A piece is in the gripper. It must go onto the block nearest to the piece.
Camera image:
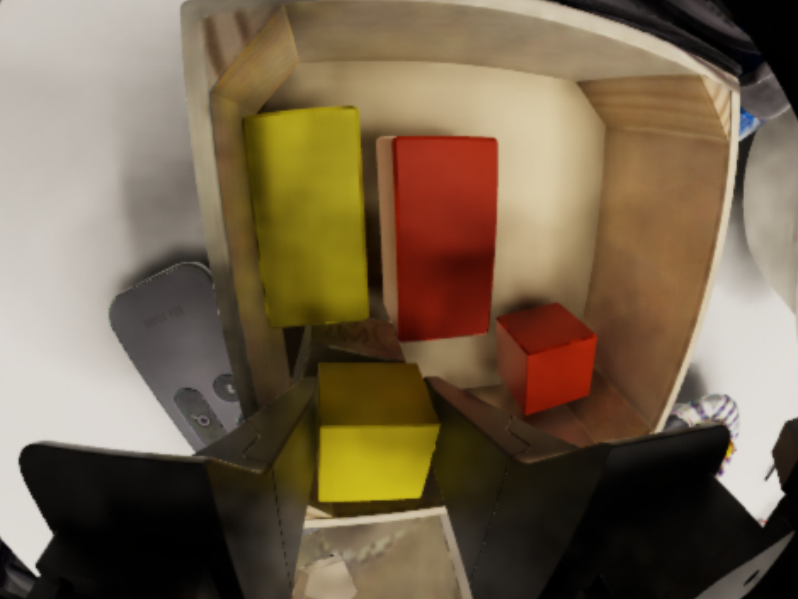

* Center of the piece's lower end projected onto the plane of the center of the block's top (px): (364, 399)
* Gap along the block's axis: 1.2 mm
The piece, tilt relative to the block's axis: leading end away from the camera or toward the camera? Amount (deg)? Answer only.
Toward, 2°
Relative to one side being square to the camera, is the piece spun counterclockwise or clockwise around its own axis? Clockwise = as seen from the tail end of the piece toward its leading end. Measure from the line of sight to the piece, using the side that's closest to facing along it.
Clockwise
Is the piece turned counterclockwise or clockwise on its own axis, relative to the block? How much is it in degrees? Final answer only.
Counterclockwise, 13°
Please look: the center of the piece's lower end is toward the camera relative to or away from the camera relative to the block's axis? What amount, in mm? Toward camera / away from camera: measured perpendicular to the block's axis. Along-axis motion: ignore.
Away, 3.4 mm
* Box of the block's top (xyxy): [289, 341, 408, 435]
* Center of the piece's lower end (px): (364, 401)
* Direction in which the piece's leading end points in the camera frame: [-0.08, -0.50, 0.86]
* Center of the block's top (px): (346, 392)
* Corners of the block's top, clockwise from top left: (310, 341), (408, 362), (377, 435), (289, 419)
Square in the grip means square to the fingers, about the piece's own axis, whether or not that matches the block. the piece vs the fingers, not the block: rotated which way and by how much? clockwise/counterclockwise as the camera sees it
clockwise, 3°
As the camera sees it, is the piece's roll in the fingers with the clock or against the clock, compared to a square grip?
with the clock
